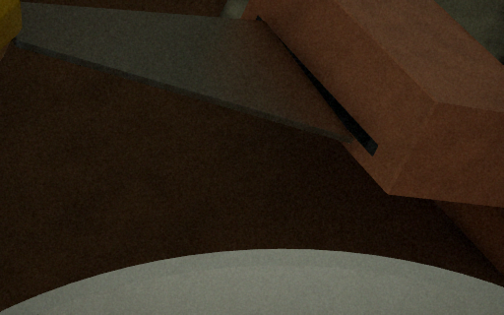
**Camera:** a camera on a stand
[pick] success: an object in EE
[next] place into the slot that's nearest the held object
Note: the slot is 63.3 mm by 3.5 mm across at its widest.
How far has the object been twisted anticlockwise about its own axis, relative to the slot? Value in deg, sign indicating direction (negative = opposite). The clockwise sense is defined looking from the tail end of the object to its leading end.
-2

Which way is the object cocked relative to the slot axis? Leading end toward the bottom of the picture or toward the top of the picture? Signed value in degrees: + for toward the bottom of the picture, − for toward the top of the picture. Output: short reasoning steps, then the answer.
Leading end at (307, 80)
50 mm back along its center line: (164, 53)
If it were straight, that would be at (170, 57)
The difference has a component of 3.7 px toward the top of the picture
At about 3.61 px/mm, that's 3.7 / 3.61 = 1.0 mm
Its tail end leans asin(1.0 / 50) = 1° that way, so its leading end points toward the bottom of the picture
So: 1

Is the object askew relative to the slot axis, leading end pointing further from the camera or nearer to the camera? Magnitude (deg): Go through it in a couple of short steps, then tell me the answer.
If it were straight, the object would be seen about 50° from end-on
It's seen about 54° from end-on
Its tail end leans 54 - 50 = 4° further from the camera, so its leading end points nearer to the camera
So: Nearer, 4°

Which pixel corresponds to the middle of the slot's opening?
(312, 82)

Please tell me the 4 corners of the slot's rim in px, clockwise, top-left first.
(264, 22), (370, 137), (365, 147), (259, 32)

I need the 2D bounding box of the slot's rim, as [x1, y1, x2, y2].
[259, 22, 370, 147]

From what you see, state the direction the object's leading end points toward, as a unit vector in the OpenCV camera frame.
[0.81, 0.12, 0.57]

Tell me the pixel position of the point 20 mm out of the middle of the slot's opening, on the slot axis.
(259, 74)

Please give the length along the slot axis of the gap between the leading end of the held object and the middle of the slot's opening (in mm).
2.0 mm

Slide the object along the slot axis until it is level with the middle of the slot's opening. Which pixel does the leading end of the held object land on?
(312, 80)

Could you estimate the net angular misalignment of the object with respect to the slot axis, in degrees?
4°
